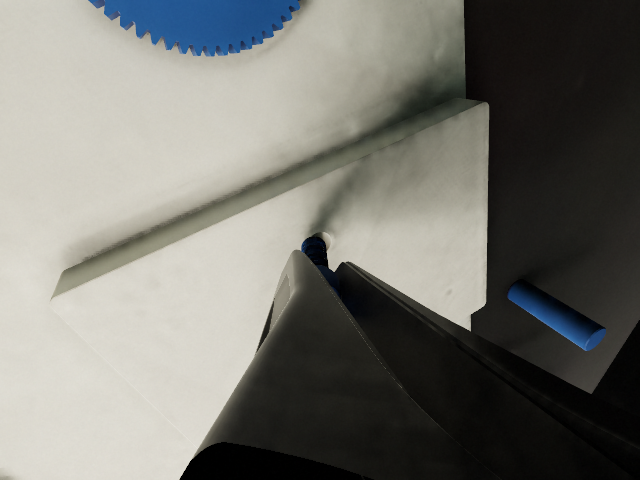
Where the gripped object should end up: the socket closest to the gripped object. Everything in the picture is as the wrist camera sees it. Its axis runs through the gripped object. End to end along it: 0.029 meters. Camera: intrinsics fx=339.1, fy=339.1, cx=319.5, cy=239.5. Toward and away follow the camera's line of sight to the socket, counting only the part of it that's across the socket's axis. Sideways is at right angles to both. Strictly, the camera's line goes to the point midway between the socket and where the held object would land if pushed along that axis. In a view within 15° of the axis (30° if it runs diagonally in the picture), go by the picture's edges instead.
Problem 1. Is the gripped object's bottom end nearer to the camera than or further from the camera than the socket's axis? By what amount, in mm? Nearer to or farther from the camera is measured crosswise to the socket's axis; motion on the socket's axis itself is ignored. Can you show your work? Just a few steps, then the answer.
Leading end at (313, 246), socket at (319, 244)
Gap along the axis ≈ 3.7 mm
Pushed straight in, it lands at (309, 241)
Its miss has a component of 8.6 px nearer to the camera
Scale that way ≈ 2.38 px/mm
Offset = 8.6 / 2.38 = 3.6 mm
=> 3.6 mm nearer

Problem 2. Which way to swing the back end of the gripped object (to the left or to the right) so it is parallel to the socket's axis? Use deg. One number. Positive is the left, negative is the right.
-18
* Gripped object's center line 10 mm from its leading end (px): (314, 263)
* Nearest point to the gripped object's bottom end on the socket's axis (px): (323, 249)
